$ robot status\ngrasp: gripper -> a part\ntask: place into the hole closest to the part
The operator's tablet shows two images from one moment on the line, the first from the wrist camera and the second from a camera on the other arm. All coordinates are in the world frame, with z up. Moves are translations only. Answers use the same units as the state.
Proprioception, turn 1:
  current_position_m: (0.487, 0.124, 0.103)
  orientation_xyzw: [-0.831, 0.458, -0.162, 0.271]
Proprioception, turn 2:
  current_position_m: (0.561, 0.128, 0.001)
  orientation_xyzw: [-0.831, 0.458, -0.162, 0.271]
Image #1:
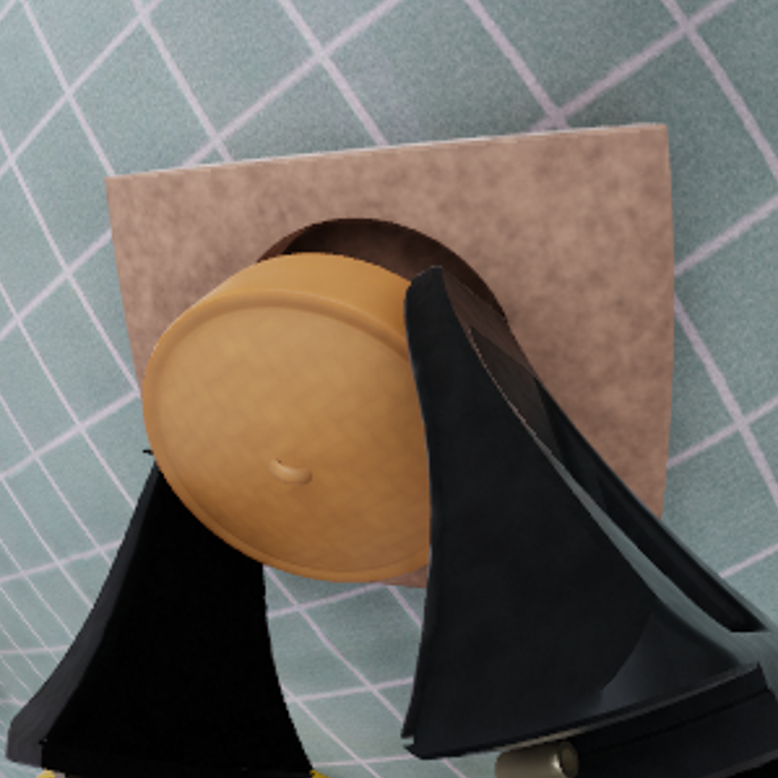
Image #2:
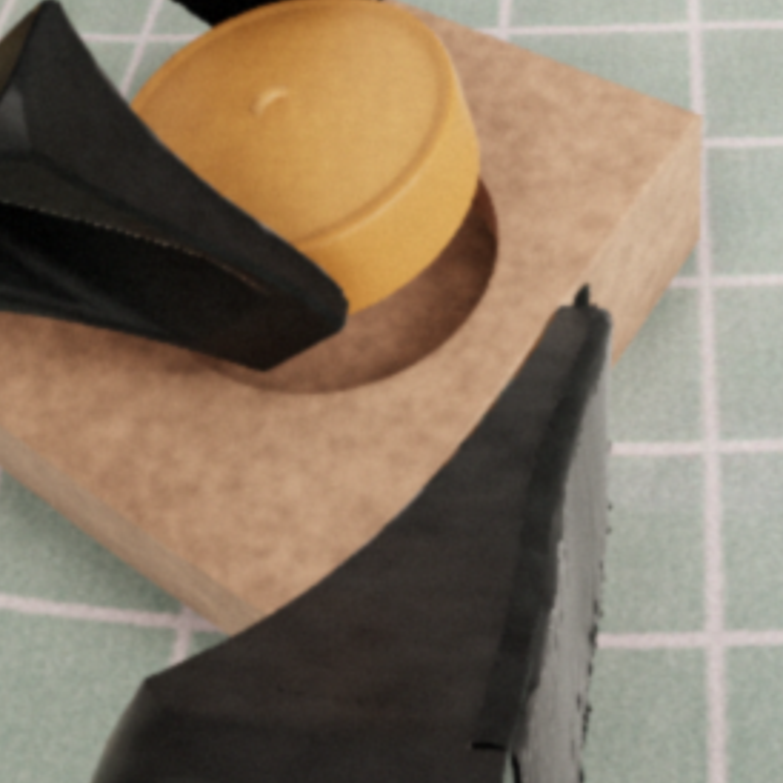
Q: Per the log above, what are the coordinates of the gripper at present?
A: (0.561, 0.128, 0.001)
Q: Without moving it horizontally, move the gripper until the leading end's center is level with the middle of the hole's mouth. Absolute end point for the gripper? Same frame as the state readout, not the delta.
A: (0.561, 0.128, -0.011)
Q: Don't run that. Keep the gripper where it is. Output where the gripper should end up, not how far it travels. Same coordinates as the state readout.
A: (0.561, 0.128, 0.001)
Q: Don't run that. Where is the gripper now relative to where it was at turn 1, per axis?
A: (0.074, 0.004, -0.102)
